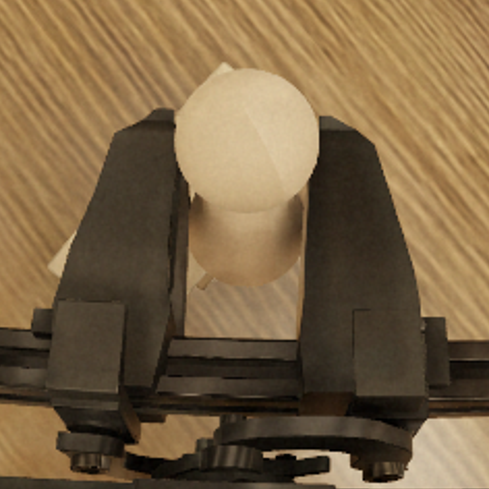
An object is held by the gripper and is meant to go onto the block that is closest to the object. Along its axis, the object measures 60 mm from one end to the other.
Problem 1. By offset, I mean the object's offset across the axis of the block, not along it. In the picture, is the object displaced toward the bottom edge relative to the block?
Yes
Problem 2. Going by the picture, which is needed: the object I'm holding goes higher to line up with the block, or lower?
higher
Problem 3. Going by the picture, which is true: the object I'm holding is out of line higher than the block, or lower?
lower
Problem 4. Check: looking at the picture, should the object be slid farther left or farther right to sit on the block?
Farther left
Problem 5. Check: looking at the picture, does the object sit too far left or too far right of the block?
Too far right
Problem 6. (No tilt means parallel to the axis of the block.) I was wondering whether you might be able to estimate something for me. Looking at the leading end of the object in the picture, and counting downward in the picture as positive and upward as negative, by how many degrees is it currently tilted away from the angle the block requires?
+15°
